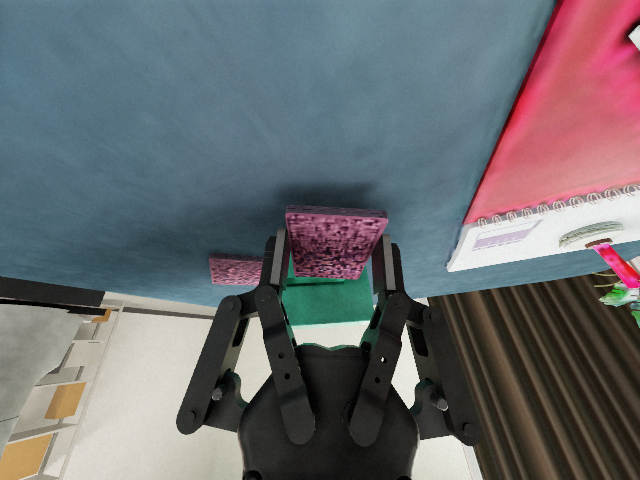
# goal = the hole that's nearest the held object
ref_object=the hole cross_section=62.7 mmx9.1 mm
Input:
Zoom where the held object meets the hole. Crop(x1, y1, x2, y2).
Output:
crop(250, 190, 410, 350)
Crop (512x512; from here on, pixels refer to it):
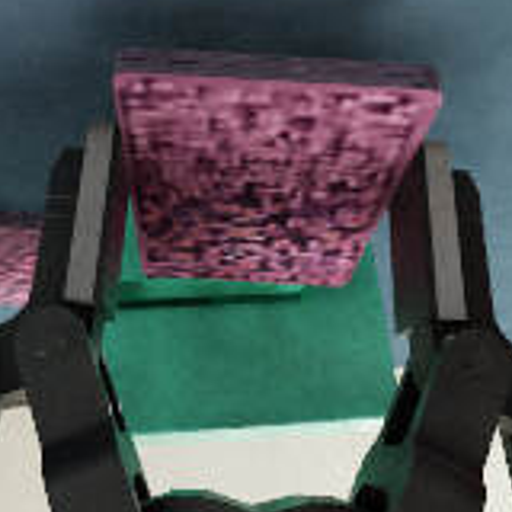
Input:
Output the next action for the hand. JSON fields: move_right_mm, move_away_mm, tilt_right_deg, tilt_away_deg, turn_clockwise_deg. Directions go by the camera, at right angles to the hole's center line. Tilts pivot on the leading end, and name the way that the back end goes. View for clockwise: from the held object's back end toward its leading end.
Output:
{"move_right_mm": -6.8, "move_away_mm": -4.3, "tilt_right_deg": 4, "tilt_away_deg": -4, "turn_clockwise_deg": -7}
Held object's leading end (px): (244,272)
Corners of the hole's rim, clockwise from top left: (111,281), (312,272), (316,300), (111,310)
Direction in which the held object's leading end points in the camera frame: [-0.04, 0.55, 0.84]
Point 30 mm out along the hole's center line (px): (223,258)
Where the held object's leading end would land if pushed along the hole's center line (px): (239,284)
